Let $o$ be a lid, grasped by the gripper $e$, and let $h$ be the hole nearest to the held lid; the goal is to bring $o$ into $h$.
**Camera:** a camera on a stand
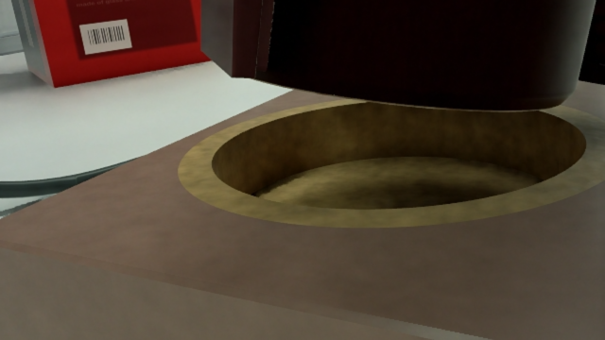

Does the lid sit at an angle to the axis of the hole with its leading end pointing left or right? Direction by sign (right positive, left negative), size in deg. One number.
-11
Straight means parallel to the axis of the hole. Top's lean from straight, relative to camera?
4° away from the camera.
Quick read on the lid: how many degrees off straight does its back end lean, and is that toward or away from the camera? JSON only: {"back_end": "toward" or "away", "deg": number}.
{"back_end": "away", "deg": 4}
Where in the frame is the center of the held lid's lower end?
[387, 78]
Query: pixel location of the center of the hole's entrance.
[389, 139]
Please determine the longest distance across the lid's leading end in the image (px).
348 px
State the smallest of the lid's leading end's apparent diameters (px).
43 px
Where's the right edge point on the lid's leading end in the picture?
[559, 97]
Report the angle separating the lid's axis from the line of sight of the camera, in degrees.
83°
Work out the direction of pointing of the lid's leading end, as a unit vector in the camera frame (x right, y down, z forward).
[-0.09, 0.96, 0.28]
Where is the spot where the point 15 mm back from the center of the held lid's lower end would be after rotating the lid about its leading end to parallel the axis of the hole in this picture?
[383, 11]
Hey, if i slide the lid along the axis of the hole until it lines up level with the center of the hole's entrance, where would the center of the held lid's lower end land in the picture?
[390, 139]
